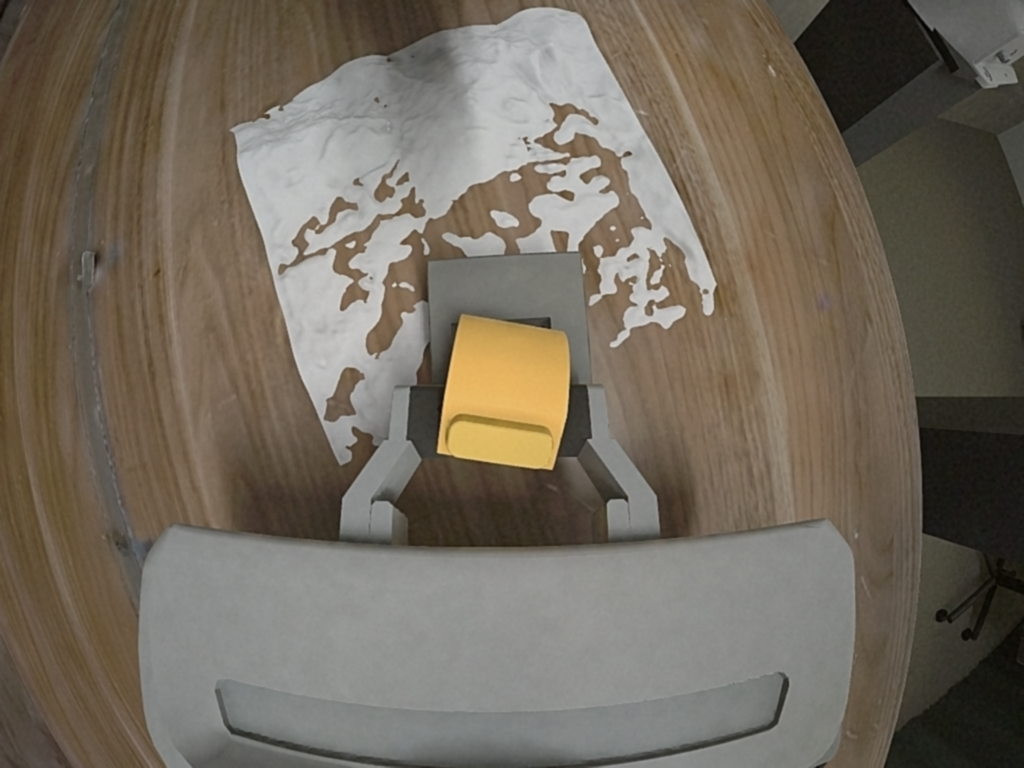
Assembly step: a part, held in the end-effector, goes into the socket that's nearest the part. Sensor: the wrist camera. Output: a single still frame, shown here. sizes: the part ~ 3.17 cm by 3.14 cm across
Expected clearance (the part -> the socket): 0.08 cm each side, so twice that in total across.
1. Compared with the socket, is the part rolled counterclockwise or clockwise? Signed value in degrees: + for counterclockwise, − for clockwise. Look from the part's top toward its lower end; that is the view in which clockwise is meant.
-14
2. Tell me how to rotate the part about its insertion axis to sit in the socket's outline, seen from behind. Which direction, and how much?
Counterclockwise, 14 degrees
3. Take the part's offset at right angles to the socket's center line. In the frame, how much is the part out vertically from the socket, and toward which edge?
1 mm, toward the bottom edge
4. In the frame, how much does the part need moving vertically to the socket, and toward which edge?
1 mm, toward the top edge
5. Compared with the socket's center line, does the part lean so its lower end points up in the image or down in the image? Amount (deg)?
23° up
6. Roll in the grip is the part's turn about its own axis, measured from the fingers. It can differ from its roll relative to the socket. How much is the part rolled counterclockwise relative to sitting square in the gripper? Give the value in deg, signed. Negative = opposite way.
-10
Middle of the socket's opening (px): (503, 369)
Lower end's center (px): (503, 370)
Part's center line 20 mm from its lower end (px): (505, 396)
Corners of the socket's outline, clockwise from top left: (450, 323), (550, 316), (557, 415), (456, 422)
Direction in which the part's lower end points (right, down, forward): [-0.03, -0.37, 0.93]
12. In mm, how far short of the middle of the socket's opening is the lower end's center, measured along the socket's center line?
Can't tell exactly from nearly end-on: probably 4 to 20 mm. A look from the side would settle it.
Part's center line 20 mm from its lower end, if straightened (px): (504, 367)
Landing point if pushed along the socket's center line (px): (503, 371)
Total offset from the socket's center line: 1 mm
